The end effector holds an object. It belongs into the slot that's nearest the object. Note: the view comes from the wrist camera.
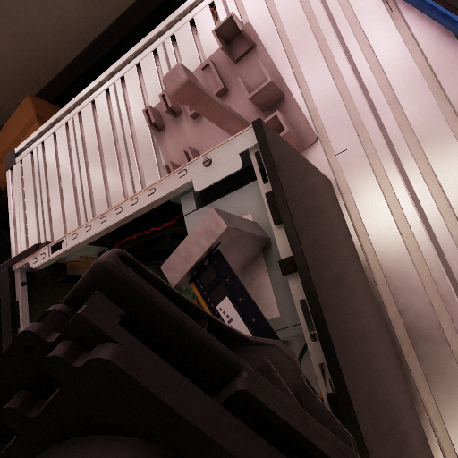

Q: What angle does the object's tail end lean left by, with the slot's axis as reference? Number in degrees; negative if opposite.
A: +3
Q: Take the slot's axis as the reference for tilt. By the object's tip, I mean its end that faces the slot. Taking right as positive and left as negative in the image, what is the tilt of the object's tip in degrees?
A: 3°
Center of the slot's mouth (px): x=204, y=259
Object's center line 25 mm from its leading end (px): x=222, y=296
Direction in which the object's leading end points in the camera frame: [-0.50, -0.68, 0.53]
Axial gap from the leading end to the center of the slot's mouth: 0.0014 m
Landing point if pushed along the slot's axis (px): x=201, y=263
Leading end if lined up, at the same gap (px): x=205, y=261
